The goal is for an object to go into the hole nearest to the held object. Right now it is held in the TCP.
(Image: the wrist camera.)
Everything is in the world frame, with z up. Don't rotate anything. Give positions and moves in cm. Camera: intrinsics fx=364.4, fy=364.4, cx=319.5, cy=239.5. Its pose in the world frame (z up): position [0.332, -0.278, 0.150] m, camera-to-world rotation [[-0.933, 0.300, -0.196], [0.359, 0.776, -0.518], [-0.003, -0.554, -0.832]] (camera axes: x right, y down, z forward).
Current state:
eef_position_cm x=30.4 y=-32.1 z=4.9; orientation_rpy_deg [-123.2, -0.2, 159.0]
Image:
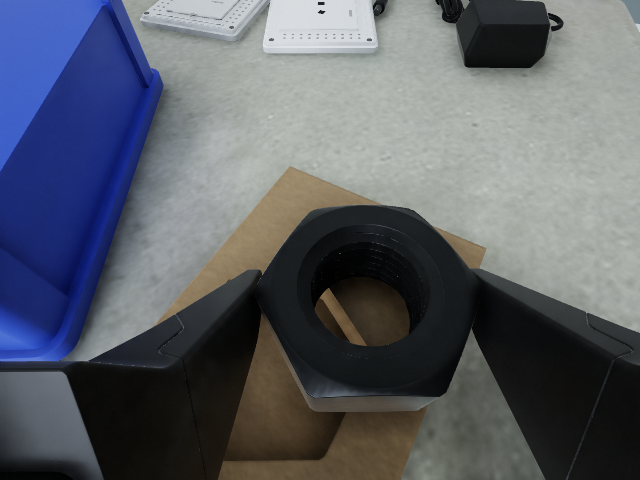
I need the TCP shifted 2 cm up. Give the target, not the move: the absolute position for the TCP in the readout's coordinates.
x=30.4 y=-32.1 z=6.9
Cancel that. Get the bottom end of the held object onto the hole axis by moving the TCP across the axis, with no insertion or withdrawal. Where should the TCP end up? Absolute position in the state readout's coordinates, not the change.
x=33.5 y=-32.2 z=4.9
